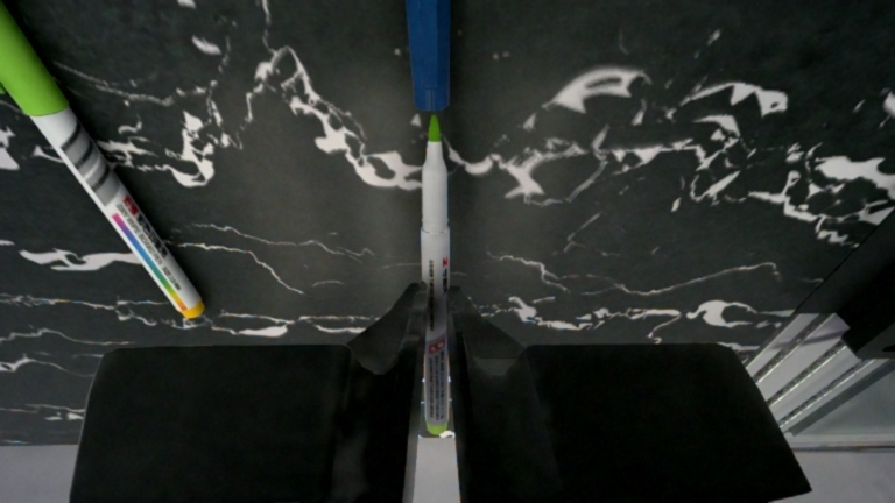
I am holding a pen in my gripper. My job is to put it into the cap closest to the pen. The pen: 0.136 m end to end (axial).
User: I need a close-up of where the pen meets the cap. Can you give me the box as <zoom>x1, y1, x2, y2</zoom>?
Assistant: <zoom>390, 60, 520, 190</zoom>
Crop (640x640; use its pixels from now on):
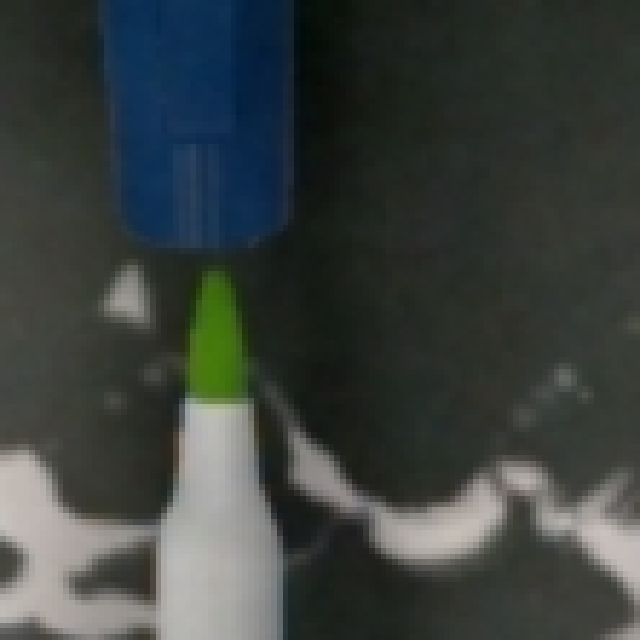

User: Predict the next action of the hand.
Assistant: Swing the pen's back end 16 deg away from the viewer, pivoting on its leading end. Move the pen 6 mm away from the viewer. Then push it straight in.

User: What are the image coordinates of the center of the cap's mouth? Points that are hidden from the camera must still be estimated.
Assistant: (204, 215)

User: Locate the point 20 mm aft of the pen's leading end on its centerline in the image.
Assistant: (219, 589)

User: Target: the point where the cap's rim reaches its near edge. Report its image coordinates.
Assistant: (205, 245)

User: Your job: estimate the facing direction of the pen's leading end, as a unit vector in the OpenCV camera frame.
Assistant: [0.00, -0.89, -0.45]

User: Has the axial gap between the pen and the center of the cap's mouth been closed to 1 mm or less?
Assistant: Yes

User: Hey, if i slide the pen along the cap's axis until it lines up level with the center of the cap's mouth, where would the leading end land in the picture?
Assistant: (215, 256)

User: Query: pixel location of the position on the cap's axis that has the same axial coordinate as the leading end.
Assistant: (204, 227)
